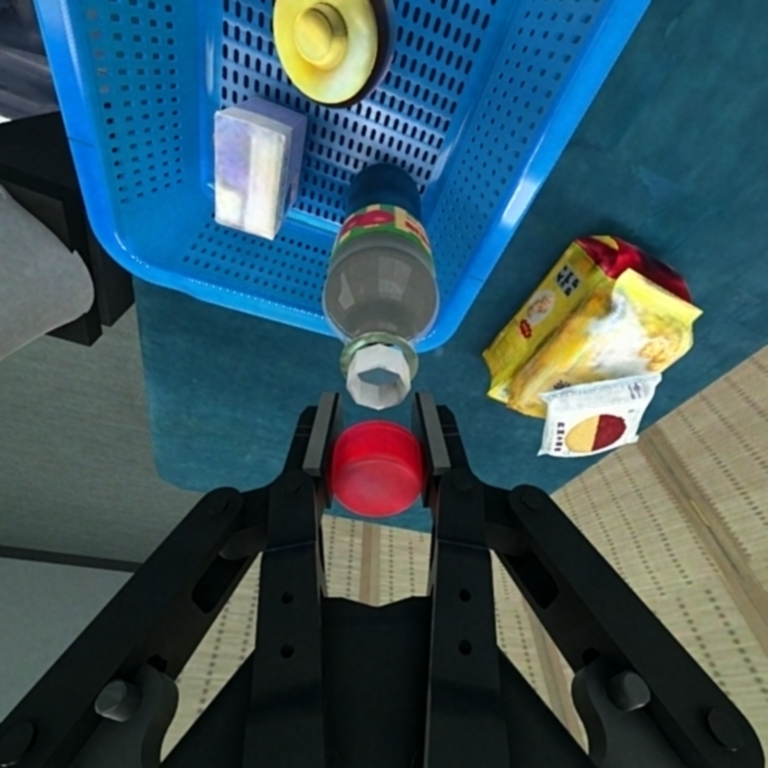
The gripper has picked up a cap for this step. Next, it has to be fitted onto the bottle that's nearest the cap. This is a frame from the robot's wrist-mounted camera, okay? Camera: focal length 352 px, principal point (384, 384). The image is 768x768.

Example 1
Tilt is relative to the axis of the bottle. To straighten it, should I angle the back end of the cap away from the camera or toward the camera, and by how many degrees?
Away from the camera, 13 degrees
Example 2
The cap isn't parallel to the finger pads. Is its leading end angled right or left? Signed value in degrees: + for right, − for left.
0
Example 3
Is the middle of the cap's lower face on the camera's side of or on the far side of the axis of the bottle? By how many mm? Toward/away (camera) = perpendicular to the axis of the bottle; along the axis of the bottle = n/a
far side, 7.1 mm
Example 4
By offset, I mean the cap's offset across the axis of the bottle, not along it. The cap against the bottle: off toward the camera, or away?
away
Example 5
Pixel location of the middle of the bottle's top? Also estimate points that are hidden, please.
(378, 388)
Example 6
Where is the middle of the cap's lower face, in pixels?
(377, 454)
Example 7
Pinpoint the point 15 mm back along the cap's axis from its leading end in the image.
(377, 487)
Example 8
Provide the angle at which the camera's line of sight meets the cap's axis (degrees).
43°
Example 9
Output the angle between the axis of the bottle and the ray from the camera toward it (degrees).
45°
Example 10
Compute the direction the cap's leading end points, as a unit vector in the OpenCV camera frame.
[-0.01, -0.52, 0.85]
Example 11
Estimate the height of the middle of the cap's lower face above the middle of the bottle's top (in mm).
26.6 mm
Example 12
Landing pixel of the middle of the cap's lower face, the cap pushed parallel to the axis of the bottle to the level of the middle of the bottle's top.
(378, 400)
